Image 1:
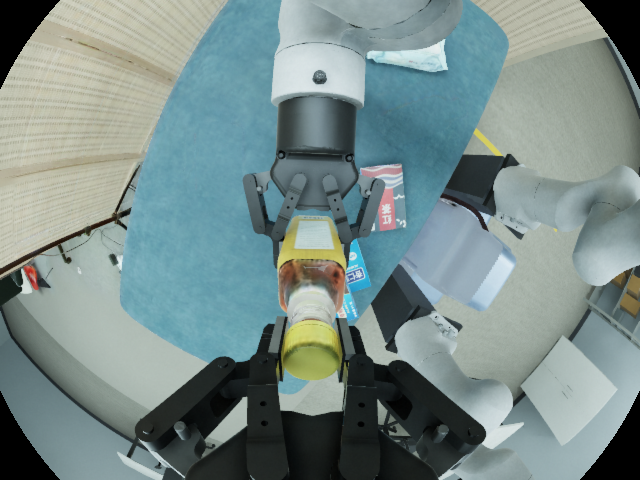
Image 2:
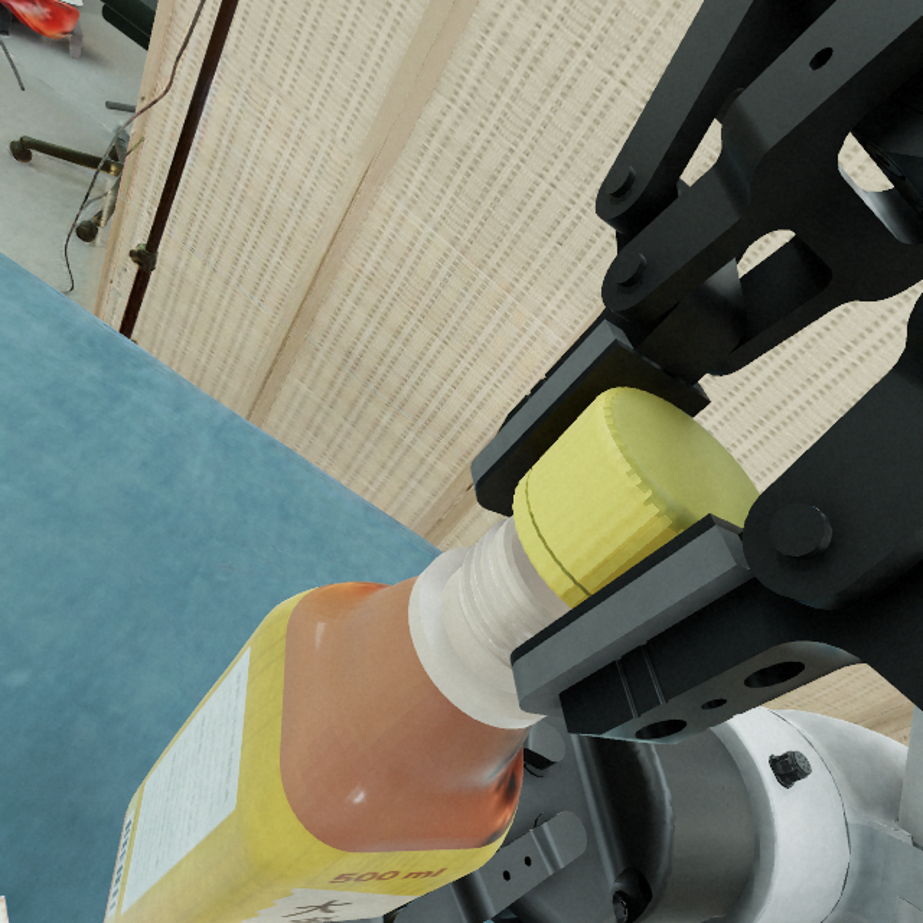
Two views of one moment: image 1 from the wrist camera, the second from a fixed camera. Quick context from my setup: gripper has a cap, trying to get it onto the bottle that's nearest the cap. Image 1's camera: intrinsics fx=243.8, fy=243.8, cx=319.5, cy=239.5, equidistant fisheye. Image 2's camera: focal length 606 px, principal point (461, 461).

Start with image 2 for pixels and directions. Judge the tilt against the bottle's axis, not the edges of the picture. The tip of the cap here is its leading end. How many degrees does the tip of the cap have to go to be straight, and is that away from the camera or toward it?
2°, toward the camera
